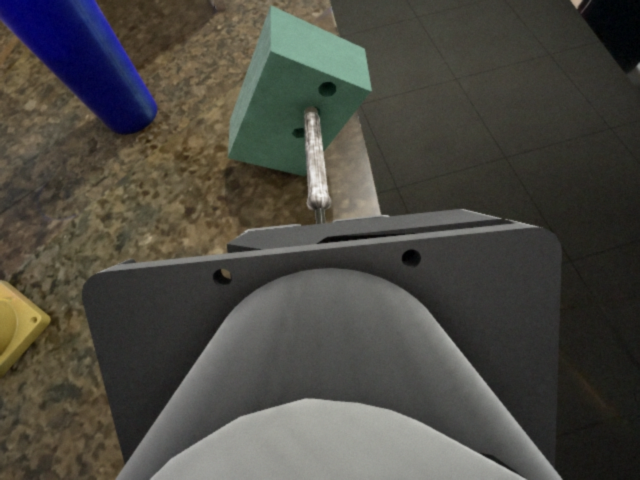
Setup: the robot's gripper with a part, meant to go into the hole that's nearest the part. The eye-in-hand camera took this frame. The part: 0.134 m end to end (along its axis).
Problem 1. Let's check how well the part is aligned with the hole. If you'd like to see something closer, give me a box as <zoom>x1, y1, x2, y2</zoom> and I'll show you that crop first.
<zoom>270, 70, 370, 170</zoom>
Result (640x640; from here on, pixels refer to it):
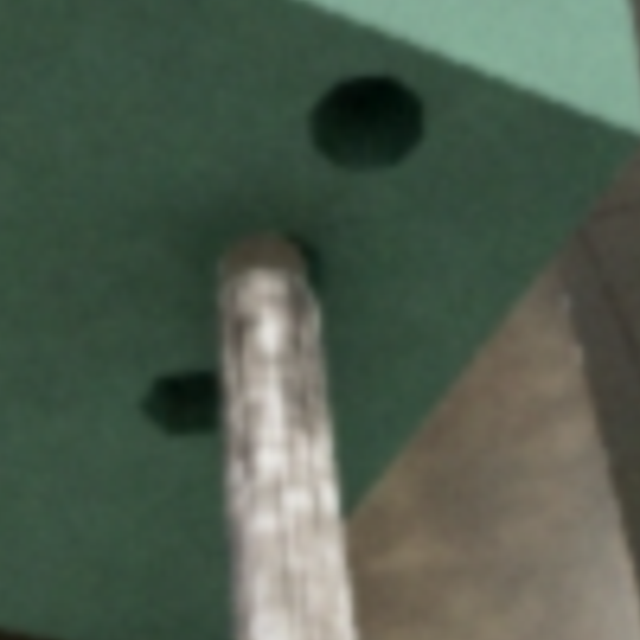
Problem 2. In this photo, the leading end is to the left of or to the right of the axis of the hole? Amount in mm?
0.9 mm left
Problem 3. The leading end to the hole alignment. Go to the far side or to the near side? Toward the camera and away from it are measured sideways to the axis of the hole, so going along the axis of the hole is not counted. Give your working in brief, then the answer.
Leading end at [261, 257], hole at [271, 275]
Gap along the axis ≈ 4.3 mm
Pushed straight in, it lands at [258, 225]
Its miss has a component of 50.7 px to the near side
Scale that way ≈ 7.41 px/mm
Offset = 50.7 / 7.41 = 6.8 mm
So: Far side
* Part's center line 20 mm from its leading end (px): [275, 415]
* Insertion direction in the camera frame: [-0.06, -0.92, 0.40]
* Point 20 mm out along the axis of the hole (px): [282, 427]
